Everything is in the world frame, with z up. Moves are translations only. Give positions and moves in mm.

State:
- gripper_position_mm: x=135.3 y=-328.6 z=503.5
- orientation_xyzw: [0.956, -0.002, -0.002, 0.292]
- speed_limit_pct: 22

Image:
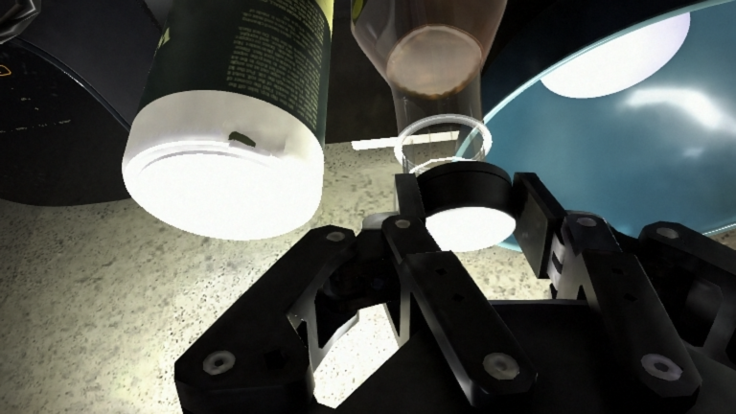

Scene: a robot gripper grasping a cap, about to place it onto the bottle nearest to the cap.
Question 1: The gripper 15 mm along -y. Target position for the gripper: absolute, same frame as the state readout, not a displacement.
x=135.3 y=-343.6 z=503.5
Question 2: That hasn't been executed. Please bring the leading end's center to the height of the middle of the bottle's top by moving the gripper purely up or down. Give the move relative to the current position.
x=0.0 y=0.0 z=-5.3
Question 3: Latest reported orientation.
[0.956, -0.002, -0.002, 0.292]
